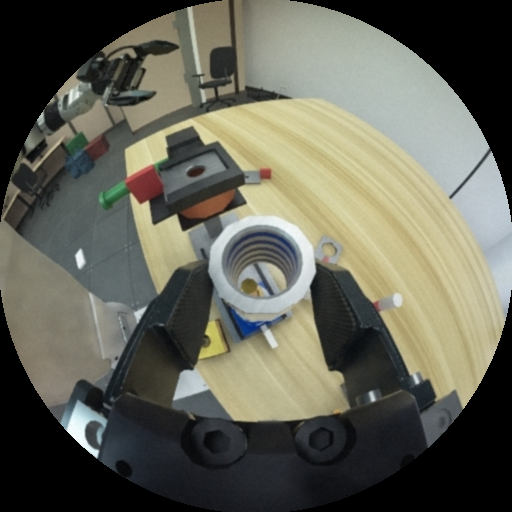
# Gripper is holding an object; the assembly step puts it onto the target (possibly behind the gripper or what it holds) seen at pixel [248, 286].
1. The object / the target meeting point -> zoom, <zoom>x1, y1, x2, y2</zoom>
<zoom>200, 230, 300, 330</zoom>
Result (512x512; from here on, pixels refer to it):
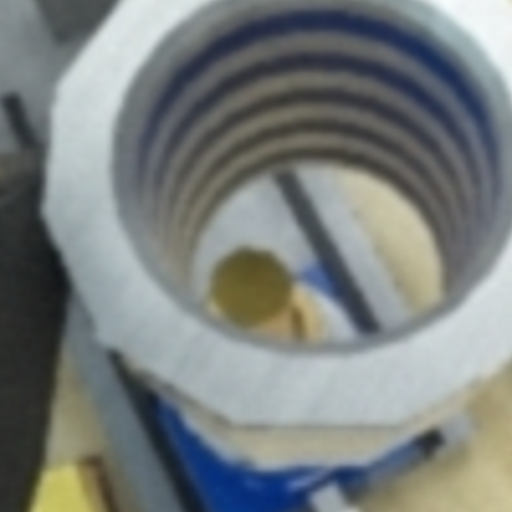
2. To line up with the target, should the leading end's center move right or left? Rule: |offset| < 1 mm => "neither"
left
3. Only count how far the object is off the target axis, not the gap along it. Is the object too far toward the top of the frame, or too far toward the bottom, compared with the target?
Too far toward the bottom
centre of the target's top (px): (250, 286)
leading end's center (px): (317, 285)
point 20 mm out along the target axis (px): (242, 246)
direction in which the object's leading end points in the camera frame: [0.03, 0.41, 0.91]
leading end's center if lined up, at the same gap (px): (245, 264)
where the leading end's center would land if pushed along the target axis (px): (315, 306)
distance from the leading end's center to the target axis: 9.5 mm
